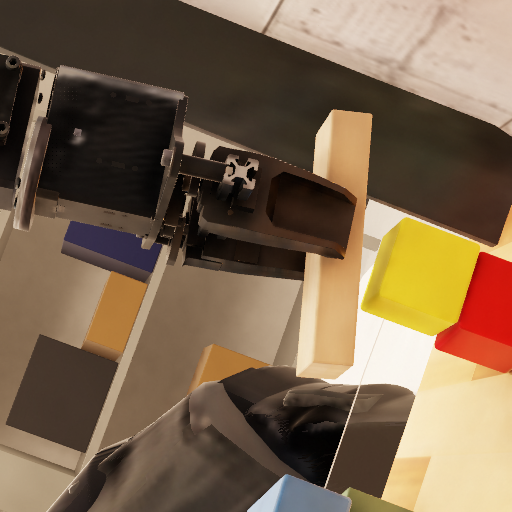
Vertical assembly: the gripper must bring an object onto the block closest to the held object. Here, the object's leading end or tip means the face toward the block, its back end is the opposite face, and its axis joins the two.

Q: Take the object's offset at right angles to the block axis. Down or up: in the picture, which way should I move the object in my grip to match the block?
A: down
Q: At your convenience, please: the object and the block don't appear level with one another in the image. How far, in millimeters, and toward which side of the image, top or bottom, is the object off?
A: Toward the top, 2.0 mm
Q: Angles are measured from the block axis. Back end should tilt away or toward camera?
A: away
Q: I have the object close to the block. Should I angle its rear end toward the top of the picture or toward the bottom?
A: Top
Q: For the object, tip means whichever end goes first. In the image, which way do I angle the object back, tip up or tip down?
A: Tip down
